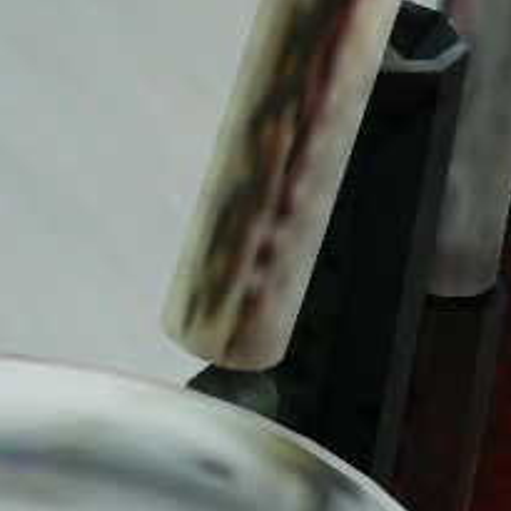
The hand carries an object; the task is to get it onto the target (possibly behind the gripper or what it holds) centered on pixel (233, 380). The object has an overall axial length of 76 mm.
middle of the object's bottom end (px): (222, 335)
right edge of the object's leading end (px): (284, 353)
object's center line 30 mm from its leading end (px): (310, 61)
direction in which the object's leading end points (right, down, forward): [-0.25, 0.83, 0.50]
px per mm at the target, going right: 10.5
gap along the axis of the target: 3.4 mm
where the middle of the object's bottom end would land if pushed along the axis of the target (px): (217, 365)

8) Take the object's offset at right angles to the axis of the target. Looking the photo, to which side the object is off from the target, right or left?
Left

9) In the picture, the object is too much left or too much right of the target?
Too much left

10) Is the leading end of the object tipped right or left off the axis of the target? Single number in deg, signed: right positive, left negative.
-8

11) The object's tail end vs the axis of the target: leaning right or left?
right

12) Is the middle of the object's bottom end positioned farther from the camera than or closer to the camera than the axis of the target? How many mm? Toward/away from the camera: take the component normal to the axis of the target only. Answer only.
farther, 2.5 mm

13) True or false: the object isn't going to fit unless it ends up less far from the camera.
True
